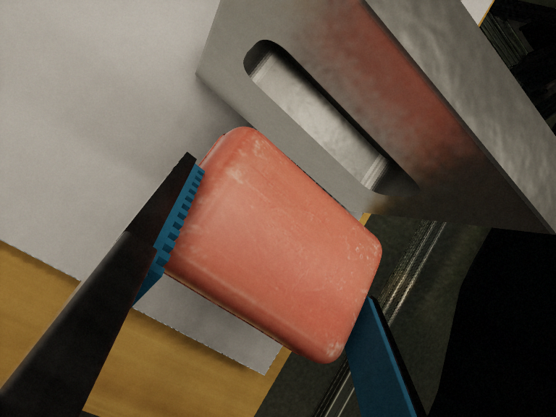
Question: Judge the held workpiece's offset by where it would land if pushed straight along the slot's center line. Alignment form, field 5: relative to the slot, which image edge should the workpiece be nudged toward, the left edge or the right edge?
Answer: Left edge
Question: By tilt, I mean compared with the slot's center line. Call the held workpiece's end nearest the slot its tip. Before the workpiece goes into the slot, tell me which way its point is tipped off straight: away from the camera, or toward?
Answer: Away
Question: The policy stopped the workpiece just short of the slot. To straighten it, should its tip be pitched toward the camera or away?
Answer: Its tip should be pitched toward the camera.
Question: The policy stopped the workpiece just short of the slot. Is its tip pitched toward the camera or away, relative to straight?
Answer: Its tip is pitched away from the camera.
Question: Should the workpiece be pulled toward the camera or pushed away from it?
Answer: pulled
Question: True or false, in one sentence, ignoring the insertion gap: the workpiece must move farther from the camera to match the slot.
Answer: False, it must not move farther from the camera.
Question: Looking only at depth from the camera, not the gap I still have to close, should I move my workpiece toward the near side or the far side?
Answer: Toward the near side.
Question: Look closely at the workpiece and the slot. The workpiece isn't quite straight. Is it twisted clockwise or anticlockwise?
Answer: clockwise
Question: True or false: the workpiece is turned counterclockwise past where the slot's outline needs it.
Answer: False
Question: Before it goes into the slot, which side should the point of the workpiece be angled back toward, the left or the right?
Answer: It should be angled back toward the right.
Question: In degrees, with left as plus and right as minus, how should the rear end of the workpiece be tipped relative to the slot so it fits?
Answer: +5.1°
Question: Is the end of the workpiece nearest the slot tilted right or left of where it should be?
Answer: left
